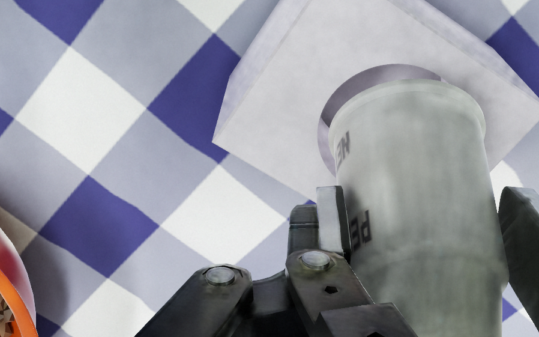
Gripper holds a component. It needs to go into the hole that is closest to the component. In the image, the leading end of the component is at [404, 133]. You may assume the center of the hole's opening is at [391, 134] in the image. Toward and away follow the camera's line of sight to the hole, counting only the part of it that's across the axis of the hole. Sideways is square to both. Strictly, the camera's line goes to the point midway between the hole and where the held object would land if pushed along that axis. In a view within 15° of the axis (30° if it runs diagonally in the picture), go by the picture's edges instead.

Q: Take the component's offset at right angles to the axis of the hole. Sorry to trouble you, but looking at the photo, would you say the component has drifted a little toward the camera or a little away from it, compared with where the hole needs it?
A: toward
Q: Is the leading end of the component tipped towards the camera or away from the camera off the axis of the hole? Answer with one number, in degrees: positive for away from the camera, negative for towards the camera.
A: -21
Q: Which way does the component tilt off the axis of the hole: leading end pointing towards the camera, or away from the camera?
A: towards
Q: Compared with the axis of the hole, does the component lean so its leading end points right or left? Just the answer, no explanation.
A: right
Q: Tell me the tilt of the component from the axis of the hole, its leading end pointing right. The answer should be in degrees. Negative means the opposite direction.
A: 9
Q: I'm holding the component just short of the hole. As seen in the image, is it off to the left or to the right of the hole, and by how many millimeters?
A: To the right, 4 mm
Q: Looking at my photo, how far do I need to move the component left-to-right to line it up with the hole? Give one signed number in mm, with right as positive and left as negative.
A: -4 mm
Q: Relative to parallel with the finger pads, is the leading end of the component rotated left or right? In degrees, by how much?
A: 0°
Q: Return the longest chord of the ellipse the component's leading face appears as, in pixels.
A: 156
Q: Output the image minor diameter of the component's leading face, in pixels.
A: 101
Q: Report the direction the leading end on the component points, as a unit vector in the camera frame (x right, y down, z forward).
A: [0.04, -0.76, 0.65]
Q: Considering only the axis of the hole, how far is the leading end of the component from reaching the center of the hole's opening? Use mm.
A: 13 mm
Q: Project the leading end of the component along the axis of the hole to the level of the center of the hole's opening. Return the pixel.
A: [398, 116]
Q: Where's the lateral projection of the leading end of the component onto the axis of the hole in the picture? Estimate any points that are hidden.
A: [396, 152]
